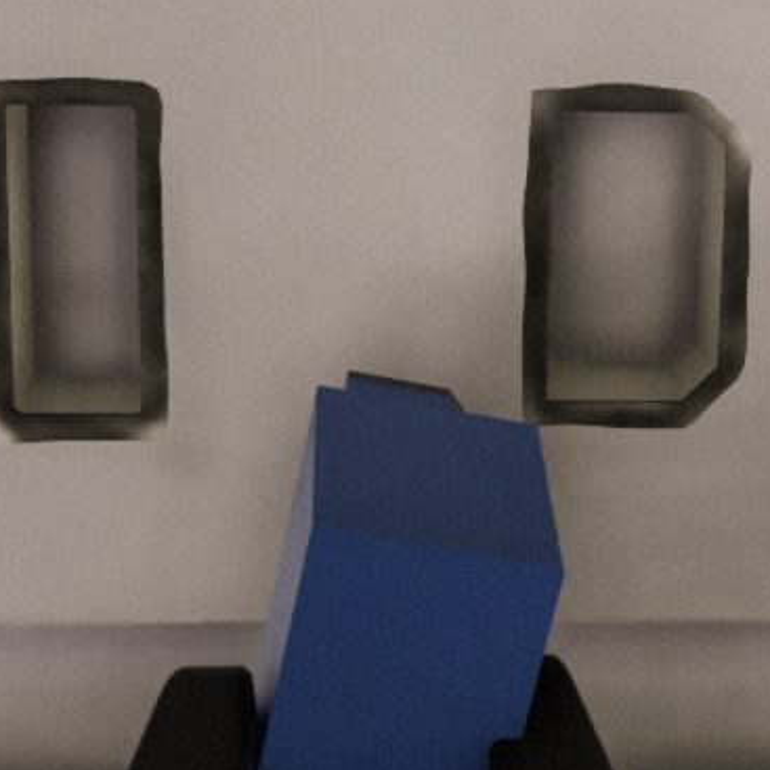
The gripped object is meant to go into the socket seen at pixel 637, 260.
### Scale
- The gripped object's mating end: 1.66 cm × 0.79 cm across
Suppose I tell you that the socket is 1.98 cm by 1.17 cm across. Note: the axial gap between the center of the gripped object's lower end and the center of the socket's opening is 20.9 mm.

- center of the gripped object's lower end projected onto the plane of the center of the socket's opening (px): (385, 414)

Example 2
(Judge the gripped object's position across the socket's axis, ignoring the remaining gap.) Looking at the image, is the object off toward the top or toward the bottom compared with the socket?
It's off toward the bottom of the image.

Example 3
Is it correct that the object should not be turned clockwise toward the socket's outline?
Yes

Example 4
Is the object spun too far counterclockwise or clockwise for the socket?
Clockwise
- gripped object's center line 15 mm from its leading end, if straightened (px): (388, 602)
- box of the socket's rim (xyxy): [546, 110, 727, 404]

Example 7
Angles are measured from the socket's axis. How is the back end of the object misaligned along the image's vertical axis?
Tilted down

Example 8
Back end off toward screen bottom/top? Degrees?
Toward screen bottom, 7°
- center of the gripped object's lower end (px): (387, 512)
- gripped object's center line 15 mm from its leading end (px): (390, 634)
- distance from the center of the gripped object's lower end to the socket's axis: 0.0197 m
